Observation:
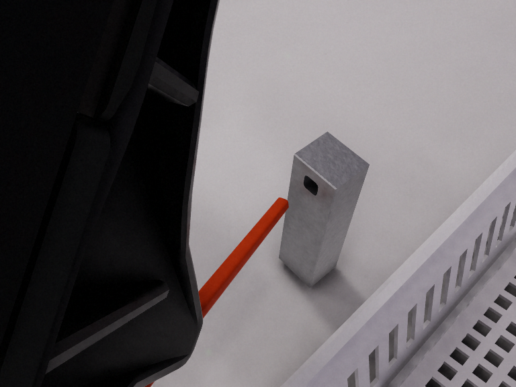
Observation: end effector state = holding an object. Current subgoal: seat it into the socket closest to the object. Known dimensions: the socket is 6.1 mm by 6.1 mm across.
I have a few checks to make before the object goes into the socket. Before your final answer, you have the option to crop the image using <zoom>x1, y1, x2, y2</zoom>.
<zoom>160, 140, 330, 310</zoom>
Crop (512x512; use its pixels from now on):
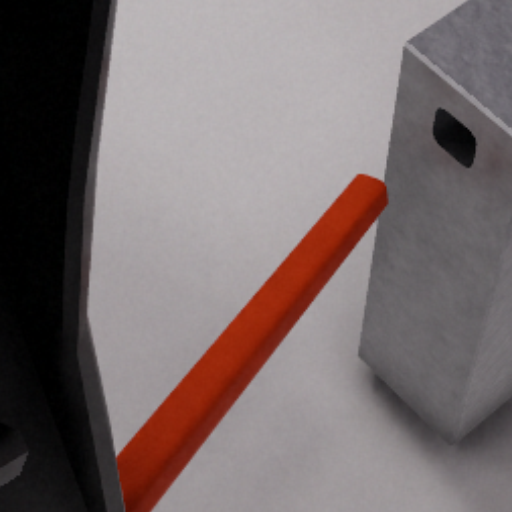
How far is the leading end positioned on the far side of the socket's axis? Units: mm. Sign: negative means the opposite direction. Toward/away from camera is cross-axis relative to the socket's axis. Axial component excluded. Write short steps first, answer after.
Leading end at [374, 187], socket at [454, 138]
Gap along the axis ≈ 6.1 mm
Pushed straight in, it lands at [414, 158]
Its miss has a component of 44.7 px to the far side
Scale that way ≈ 4.55 px/mm
Offset = 44.7 / 4.55 = 9.8 mm
=> 9.8
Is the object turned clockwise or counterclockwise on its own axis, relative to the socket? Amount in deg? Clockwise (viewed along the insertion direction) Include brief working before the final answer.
Across its leading end, its midline runs from [358, 181] to [390, 193]
Matched to the socket, that would run from [358, 178] to [389, 195]
So it's rolled about 13° counterclockwise
=> 13° counterclockwise
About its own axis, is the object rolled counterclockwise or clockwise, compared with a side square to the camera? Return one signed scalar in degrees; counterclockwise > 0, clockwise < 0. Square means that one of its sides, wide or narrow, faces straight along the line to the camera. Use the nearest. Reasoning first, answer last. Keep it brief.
Across its leading end, its midline runs from [358, 181] to [390, 193]
Square to the camera, that would run from [359, 175] to [388, 198]
So it's rolled about 30° counterclockwise
=> 30
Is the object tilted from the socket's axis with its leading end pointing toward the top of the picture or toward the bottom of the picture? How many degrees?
12° up
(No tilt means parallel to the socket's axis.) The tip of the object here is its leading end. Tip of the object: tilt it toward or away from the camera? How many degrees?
Toward, 10°
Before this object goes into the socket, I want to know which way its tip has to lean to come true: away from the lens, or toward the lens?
Toward the lens
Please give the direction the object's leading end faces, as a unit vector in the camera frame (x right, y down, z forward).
[0.54, -0.62, 0.57]
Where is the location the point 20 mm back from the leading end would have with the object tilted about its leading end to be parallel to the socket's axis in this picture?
[235, 287]
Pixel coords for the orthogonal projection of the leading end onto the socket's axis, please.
[413, 167]
